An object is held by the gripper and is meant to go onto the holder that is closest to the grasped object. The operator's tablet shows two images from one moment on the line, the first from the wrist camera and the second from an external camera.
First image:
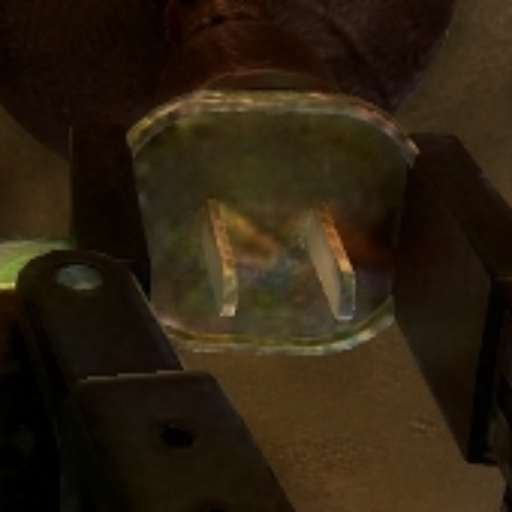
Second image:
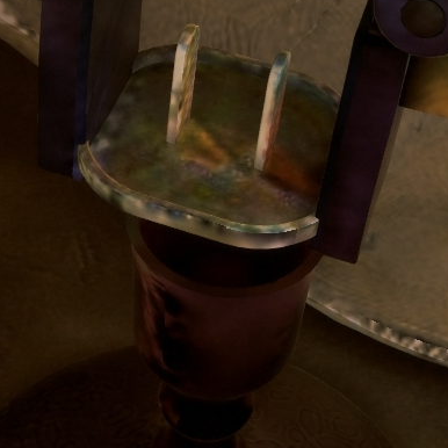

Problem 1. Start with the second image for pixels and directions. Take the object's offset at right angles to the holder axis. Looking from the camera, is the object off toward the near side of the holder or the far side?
Far side

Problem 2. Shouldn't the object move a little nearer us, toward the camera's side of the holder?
Yes

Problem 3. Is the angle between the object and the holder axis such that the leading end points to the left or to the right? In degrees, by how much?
1 deg left

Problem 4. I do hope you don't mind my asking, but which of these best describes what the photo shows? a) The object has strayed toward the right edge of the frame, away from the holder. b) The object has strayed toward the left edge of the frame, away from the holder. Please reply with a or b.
b

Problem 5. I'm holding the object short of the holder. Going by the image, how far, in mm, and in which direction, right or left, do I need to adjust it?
2.3 mm, right

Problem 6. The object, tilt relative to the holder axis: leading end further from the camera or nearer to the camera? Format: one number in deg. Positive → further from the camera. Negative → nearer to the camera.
1
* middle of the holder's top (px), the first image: (267, 178)
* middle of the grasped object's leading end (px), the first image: (260, 218)
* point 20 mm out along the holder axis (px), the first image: (291, 255)
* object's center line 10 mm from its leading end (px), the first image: (274, 260)
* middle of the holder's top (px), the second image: (227, 219)
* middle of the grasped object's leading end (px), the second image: (220, 149)
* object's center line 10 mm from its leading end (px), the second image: (227, 95)
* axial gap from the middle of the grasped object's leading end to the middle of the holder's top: 12.4 mm
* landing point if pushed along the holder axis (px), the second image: (212, 211)
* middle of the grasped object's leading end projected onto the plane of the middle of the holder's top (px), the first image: (247, 173)
